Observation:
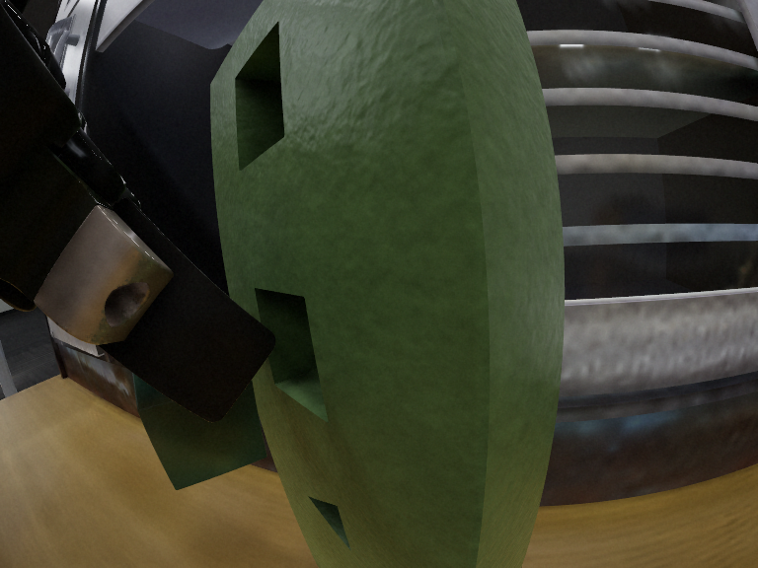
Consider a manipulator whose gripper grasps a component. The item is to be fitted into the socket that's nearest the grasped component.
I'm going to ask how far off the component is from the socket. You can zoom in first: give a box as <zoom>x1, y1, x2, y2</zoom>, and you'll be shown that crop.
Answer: <zoom>70, 260, 330, 520</zoom>
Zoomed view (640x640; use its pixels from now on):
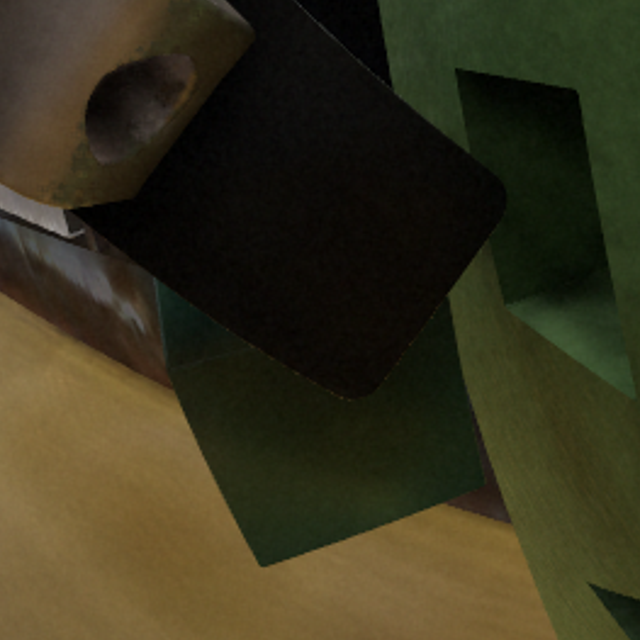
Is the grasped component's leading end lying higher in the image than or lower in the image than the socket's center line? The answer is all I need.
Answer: lower
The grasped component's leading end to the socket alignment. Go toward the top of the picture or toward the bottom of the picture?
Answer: up
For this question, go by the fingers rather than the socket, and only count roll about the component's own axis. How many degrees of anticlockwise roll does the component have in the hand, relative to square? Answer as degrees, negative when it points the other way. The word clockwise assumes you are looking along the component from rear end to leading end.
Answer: -10.1
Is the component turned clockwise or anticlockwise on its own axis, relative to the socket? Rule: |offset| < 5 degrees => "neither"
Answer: clockwise
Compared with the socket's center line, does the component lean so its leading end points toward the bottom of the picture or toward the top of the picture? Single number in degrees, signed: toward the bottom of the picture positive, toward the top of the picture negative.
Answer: 1.5
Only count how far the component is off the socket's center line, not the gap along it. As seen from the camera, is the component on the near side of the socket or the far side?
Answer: far
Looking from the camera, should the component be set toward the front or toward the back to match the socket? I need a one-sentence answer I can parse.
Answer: It should be set toward the front.
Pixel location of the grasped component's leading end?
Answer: [420, 327]
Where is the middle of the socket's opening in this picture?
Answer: [532, 221]
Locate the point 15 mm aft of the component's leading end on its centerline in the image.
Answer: [286, 368]
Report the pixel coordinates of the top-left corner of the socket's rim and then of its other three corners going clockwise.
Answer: [454, 67], [577, 89], [637, 402], [505, 307]
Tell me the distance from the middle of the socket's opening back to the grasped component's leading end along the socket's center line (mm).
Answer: 11.0
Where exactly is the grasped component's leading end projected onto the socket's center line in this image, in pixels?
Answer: [426, 256]
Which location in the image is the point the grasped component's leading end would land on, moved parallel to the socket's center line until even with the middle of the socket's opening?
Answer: [512, 294]
